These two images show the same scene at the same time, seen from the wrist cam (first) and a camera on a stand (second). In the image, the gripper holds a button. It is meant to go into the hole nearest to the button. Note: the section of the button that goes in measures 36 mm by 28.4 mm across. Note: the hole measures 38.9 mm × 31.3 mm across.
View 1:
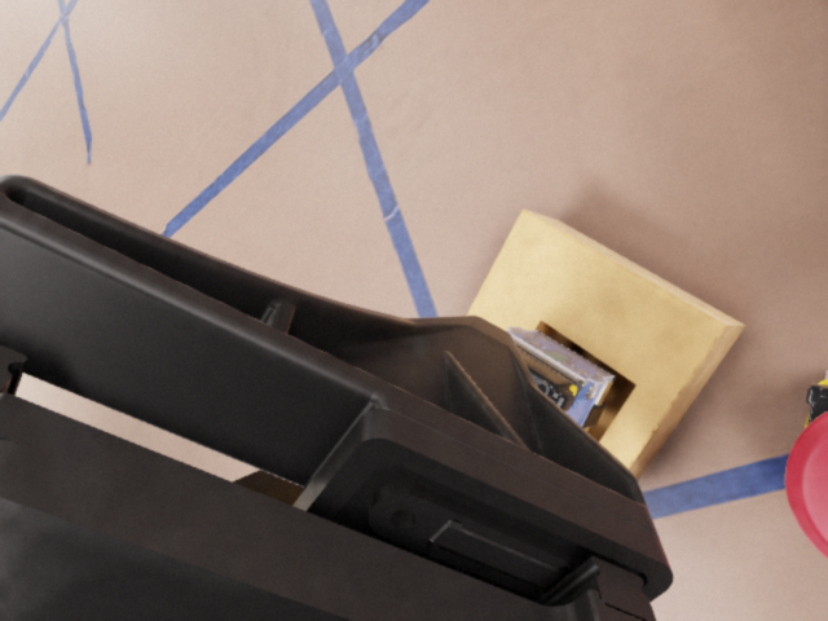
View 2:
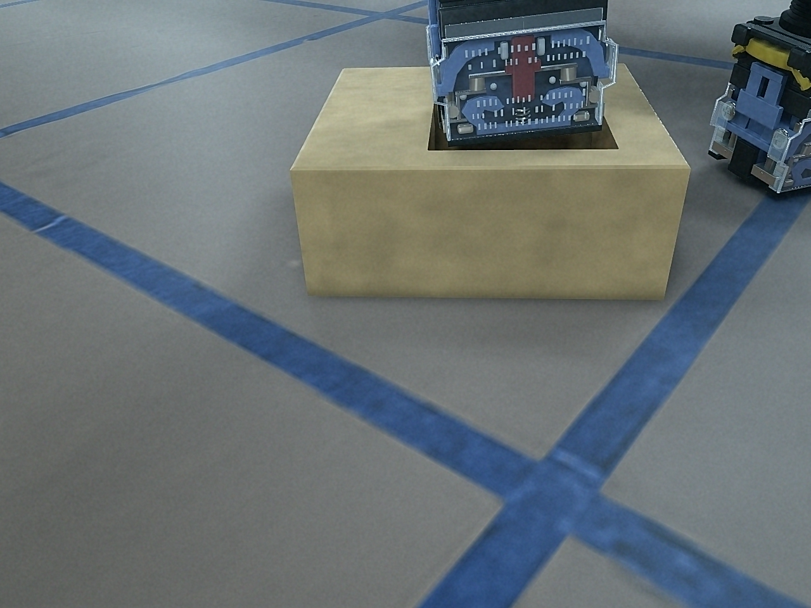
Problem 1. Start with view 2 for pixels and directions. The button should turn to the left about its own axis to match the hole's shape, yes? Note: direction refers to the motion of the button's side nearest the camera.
yes
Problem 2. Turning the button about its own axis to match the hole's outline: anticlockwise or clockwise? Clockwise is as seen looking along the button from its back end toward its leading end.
clockwise
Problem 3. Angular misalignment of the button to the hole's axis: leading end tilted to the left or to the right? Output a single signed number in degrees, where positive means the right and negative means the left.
+4
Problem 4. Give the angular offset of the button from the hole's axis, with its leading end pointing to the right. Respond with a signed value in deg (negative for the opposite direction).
+4
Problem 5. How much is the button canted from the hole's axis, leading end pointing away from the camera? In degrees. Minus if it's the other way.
+2
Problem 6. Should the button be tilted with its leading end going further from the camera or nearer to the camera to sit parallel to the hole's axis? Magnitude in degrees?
nearer, 2°
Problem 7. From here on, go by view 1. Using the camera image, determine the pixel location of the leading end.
(558, 388)
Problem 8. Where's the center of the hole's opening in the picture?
(562, 389)
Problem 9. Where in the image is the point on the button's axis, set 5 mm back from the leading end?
(551, 389)
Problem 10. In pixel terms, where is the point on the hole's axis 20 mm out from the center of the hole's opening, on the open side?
(536, 394)
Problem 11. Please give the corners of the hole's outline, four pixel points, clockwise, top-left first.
(540, 319), (636, 384), (586, 461), (498, 392)
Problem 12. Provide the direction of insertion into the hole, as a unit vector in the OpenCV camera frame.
[0.60, 0.02, 0.80]
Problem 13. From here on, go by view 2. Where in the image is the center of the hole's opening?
(517, 122)
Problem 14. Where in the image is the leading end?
(515, 114)
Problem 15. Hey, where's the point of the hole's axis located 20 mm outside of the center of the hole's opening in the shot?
(523, 29)
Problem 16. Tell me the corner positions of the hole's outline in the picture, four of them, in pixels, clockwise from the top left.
(434, 100), (596, 98), (619, 149), (427, 150)
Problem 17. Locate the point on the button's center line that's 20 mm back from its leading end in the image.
(513, 20)
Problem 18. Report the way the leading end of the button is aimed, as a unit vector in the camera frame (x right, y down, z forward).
[0.11, 0.80, 0.59]
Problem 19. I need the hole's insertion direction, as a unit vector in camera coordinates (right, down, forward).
[0.04, 0.82, 0.57]
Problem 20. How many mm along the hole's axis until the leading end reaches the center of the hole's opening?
2 mm
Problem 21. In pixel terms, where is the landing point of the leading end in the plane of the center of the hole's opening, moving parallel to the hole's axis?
(514, 122)
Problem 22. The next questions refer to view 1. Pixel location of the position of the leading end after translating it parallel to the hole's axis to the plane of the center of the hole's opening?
(561, 388)
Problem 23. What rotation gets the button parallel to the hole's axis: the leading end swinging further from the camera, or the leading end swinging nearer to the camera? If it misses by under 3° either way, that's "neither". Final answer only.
further
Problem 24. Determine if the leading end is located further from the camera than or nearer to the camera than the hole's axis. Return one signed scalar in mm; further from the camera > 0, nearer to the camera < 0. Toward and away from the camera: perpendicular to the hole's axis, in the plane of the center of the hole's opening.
+1
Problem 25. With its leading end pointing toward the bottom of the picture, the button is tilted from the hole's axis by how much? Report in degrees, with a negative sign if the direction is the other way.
+1
